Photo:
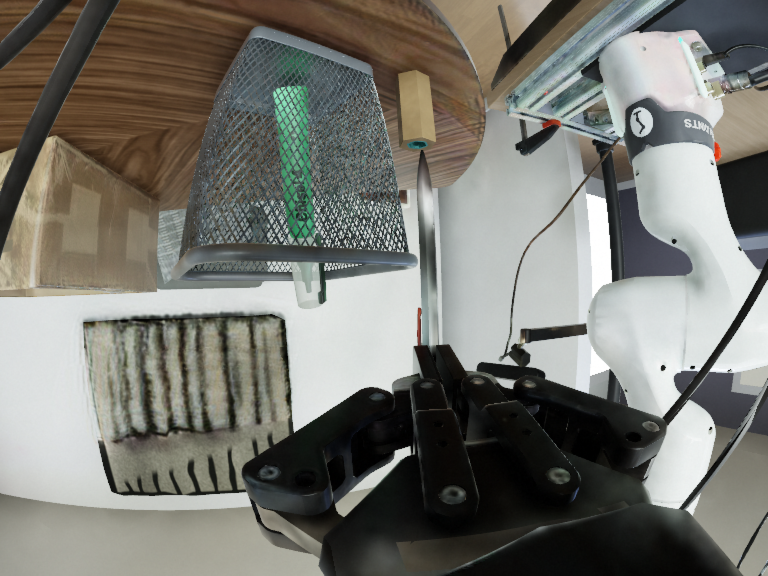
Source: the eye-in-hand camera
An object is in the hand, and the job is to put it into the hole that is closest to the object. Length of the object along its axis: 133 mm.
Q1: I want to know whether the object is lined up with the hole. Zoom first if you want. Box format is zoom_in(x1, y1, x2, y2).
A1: zoom_in(370, 120, 470, 220)
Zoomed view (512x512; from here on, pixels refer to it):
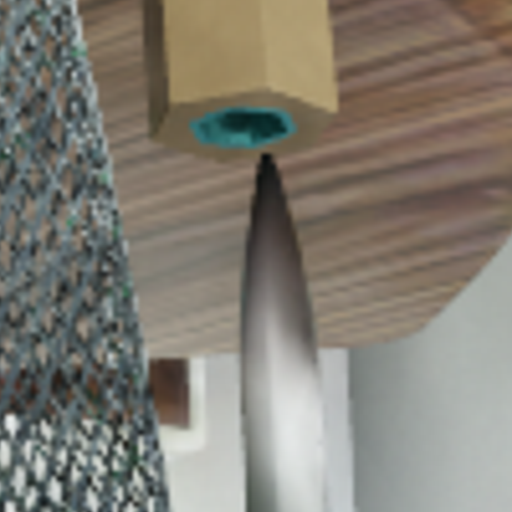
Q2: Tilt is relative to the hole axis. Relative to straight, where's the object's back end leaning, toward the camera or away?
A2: It's leaning toward the camera.
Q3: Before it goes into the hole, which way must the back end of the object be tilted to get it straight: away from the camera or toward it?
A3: The back end must be tilted 6° away from the camera.
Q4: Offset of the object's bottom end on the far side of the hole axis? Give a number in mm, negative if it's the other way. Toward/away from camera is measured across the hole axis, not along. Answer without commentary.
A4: 3.0
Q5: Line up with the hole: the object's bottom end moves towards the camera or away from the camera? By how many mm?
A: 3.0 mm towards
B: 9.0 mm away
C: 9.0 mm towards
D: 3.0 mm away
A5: A
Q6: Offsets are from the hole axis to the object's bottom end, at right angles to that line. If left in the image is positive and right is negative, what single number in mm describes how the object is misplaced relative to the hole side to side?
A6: -2.2 mm
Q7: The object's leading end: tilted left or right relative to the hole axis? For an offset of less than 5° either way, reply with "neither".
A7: neither
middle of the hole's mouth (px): [243, 127]
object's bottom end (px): [266, 156]
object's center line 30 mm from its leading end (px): [283, 418]
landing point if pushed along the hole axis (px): [265, 137]
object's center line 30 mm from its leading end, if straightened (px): [286, 426]
